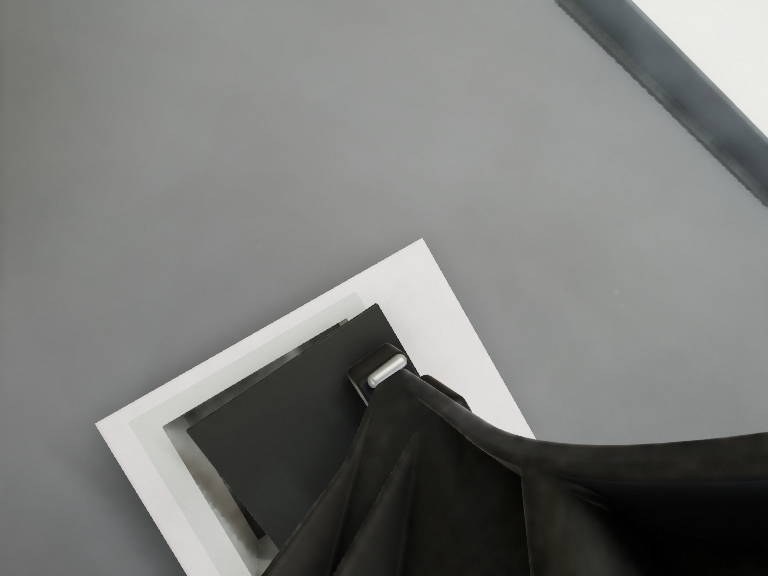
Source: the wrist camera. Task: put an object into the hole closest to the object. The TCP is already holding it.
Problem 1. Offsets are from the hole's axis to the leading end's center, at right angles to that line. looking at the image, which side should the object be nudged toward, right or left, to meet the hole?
left

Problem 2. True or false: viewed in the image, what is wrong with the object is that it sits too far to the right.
True

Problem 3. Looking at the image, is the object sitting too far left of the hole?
No

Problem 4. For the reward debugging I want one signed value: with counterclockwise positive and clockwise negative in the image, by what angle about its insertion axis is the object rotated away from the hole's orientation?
3.2°

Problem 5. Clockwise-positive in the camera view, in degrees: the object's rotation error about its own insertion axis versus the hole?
-3.2°

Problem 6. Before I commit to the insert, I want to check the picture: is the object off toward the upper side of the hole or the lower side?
It's off toward the upper side in the picture.

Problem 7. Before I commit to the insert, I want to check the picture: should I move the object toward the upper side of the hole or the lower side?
Move it toward the lower side in the picture.

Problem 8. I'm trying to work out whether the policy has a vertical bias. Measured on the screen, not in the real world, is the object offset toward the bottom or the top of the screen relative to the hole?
Top

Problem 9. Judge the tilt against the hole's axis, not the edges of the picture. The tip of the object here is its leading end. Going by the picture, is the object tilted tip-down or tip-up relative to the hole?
tip-up

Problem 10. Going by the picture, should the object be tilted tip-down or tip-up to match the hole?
tip-down

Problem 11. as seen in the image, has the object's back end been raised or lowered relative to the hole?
it's been lowered.

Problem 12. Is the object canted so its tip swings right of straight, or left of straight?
Left

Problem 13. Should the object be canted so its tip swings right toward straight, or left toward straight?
Right
